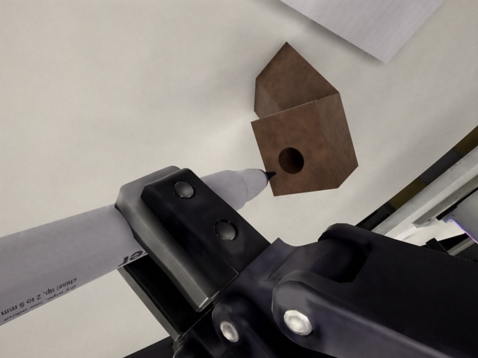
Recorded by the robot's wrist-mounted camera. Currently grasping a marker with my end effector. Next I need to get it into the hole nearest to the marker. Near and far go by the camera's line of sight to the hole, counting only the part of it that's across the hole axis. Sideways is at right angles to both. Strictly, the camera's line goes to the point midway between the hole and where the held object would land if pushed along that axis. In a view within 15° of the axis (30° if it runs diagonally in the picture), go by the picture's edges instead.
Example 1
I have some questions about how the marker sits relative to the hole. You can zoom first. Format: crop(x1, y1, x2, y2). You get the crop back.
crop(190, 120, 330, 260)
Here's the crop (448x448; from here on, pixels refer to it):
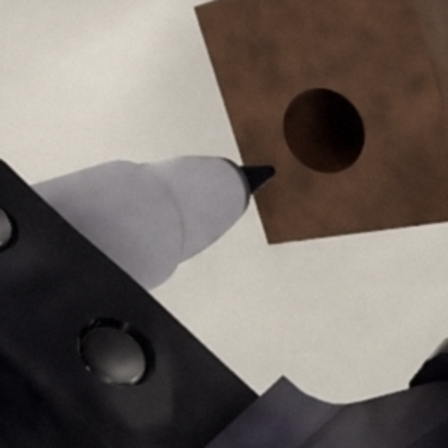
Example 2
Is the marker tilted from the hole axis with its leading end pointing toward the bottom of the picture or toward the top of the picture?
Down
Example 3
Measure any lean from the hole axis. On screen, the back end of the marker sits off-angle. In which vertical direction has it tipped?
Up
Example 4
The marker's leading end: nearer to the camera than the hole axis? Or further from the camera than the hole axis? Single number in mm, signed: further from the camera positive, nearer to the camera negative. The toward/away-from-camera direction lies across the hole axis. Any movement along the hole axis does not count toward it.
-0.2
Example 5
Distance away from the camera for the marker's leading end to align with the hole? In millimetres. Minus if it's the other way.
0.2
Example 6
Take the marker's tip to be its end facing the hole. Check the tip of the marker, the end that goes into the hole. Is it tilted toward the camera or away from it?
Toward the camera
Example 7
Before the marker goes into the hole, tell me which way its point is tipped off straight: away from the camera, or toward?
Toward
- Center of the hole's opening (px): x=322, y=131
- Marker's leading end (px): x=262, y=173
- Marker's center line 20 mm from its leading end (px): x=170, y=209
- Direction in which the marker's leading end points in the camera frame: [0.66, -0.24, 0.72]
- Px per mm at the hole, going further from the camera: 5.6
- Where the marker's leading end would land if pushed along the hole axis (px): x=325, y=133
